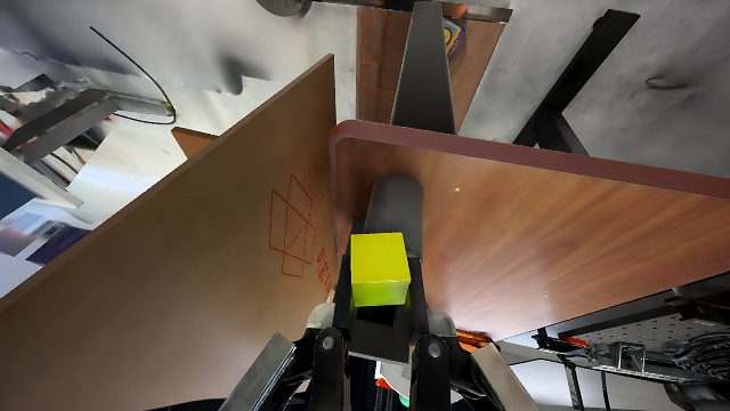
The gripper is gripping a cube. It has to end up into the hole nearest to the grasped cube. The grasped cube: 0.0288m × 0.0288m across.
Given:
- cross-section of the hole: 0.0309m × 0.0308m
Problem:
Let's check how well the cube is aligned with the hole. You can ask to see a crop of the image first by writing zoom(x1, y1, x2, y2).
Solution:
zoom(330, 230, 450, 350)
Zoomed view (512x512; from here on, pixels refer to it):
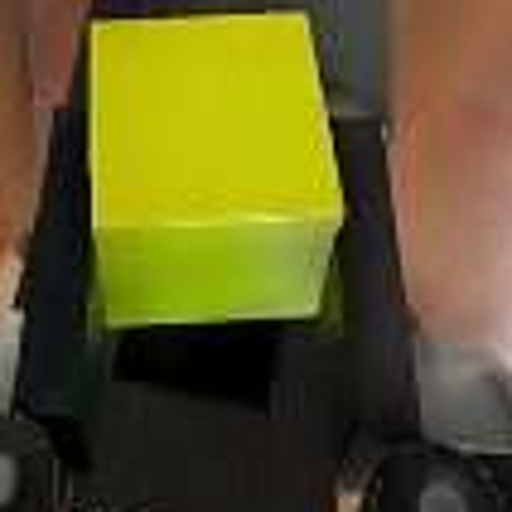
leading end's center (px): [202, 221]
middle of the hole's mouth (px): [200, 302]
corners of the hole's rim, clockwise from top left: [133, 208], [291, 234], [275, 410], [101, 376]
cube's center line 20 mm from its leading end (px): [206, 151]
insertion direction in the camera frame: [0.02, 0.63, 0.78]
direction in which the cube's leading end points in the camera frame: [0.02, 0.69, 0.72]
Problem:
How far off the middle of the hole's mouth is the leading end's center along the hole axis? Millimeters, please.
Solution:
Hard to tell from this far: roughly 30 to 50 mm. A closer look would settle it.
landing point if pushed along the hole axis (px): [197, 318]
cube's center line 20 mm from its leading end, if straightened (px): [205, 163]
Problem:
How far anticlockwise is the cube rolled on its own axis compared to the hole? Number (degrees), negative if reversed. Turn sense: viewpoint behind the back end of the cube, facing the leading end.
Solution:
13
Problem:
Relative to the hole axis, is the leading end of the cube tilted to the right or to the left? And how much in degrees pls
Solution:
0°
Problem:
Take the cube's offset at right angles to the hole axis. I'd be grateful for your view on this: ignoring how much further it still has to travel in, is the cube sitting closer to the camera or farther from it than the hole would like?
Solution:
closer
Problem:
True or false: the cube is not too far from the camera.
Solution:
True
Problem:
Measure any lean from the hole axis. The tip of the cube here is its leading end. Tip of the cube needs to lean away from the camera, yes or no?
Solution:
Yes
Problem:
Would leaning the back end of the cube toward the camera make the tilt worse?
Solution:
No
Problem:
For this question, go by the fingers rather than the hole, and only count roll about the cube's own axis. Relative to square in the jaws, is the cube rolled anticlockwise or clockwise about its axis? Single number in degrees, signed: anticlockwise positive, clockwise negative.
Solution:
6
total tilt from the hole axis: 5°
